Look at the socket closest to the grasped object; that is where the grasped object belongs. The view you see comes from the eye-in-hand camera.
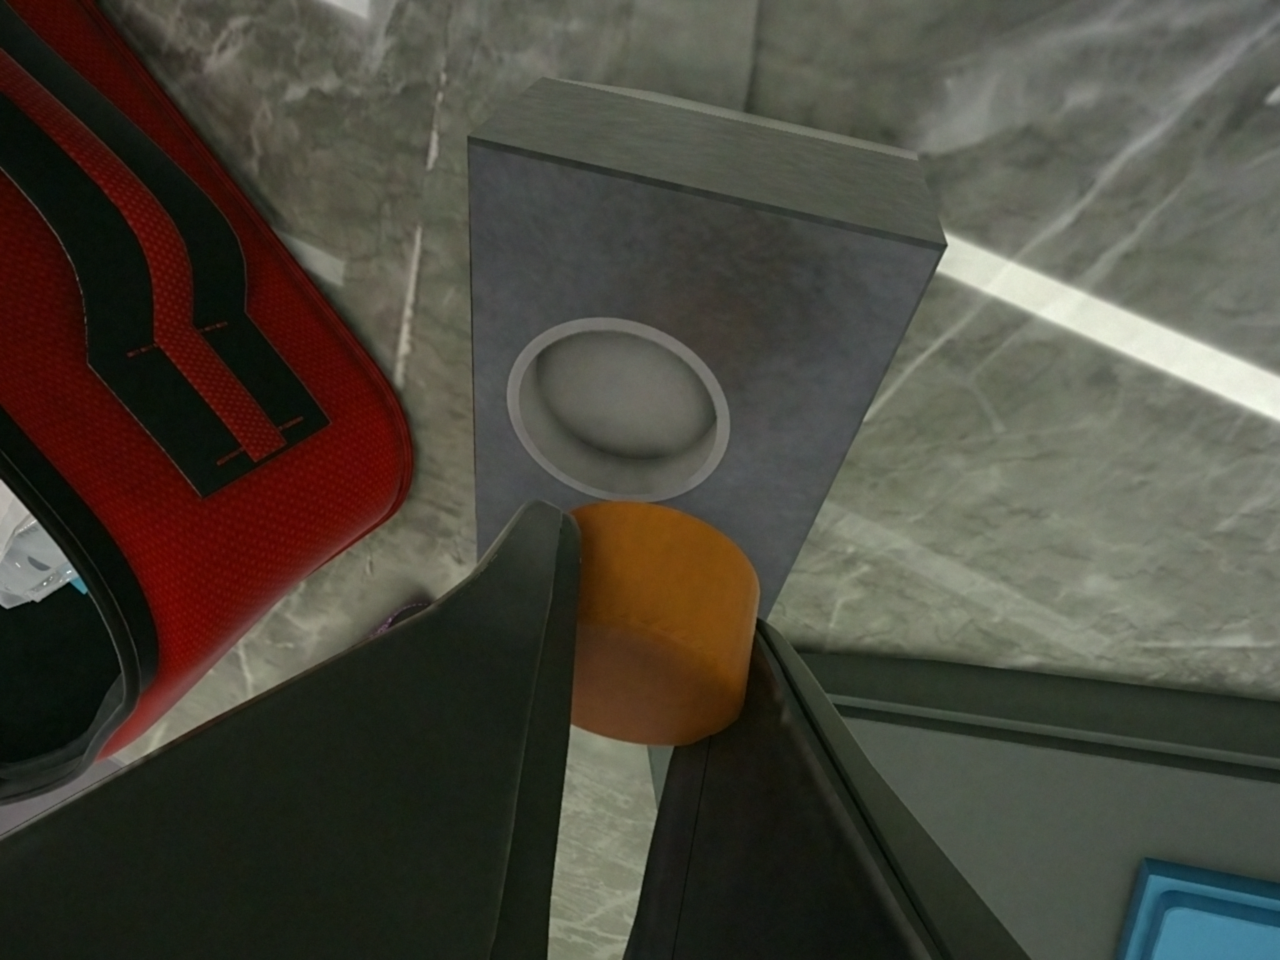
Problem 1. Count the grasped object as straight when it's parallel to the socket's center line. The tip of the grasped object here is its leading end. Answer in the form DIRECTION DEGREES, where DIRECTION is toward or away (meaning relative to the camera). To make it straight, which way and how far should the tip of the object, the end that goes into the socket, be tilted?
away 3

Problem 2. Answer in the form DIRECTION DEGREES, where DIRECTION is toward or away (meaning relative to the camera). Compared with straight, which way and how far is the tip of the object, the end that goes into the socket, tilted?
toward 3

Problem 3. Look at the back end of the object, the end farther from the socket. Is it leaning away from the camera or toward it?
Away

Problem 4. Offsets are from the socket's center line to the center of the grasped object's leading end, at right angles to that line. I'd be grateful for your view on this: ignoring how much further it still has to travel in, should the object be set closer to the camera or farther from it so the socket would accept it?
closer

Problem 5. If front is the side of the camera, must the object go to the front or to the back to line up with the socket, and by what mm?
To the front, 1.4 mm.

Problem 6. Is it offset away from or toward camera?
Away

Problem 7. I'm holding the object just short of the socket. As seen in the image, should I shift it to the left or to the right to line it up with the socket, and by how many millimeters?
To the left, 10.3 mm

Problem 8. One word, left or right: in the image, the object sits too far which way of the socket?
right

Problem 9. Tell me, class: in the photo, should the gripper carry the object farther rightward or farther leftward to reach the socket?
It should carry it farther leftward.

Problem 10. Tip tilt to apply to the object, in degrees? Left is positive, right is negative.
+2°
